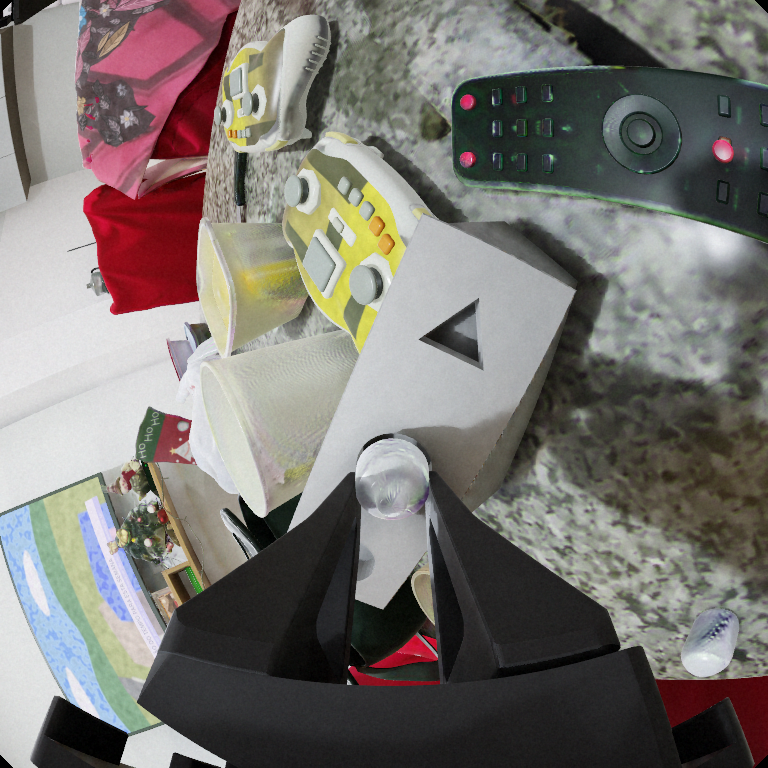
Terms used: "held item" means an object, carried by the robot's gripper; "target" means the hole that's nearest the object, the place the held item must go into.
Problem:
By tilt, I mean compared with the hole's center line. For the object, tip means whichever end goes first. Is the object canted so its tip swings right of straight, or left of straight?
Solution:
Left

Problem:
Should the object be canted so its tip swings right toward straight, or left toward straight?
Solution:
Right

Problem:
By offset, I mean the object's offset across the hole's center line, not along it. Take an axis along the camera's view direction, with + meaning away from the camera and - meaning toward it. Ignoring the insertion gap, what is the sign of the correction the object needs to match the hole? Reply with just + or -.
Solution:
+
